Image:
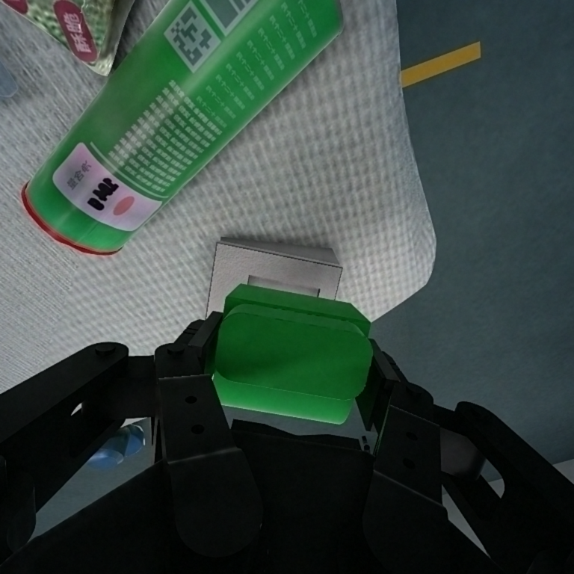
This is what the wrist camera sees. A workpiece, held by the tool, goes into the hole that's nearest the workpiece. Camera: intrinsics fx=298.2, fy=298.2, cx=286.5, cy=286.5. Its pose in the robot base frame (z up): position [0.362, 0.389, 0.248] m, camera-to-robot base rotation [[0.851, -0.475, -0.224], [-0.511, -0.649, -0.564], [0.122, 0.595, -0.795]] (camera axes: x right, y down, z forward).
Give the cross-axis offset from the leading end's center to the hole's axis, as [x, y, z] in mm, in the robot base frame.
[-14.0, -7.2, 4.9]
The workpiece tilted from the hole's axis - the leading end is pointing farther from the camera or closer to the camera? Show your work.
If it were straight, the workpiece would be seen about 24° from end-on
It's seen about 20° from end-on
Its tail end leans 24 - 20 = 4° closer to the camera, so its leading end points farther from the camera
Answer: farther
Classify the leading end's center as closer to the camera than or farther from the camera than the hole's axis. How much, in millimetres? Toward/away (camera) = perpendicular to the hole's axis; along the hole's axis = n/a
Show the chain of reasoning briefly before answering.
Leading end at (286, 344), hole at (278, 314)
Gap along the axis ≈ 96.4 mm
Pushed straight in, it lands at (286, 298)
Its miss has a component of 16.7 px closer to the camera
Scale that way ≈ 1.1 px/mm
Offset = 16.7 / 1.1 = 15.2 mm
Answer: closer, 15.2 mm
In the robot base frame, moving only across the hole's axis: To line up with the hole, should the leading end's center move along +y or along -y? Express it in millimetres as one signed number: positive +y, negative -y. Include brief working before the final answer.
Move right ≈ -6.7 mm, along [0.82, -0.56, 0.15]
Move farther from the camera ≈ 15.1 mm, along [-0.57, -0.72, 0.39]
y: -6.7 × -0.56 + 15.1 × -0.72 = -7.1 mm
Answer: -7.1
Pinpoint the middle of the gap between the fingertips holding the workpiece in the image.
(289, 345)
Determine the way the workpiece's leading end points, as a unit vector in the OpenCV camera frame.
[-0.01, -0.15, 0.99]
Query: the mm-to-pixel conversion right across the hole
1.1
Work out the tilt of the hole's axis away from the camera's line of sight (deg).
18°
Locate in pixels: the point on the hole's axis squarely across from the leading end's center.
(272, 368)
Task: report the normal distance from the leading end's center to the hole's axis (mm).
16.5 mm
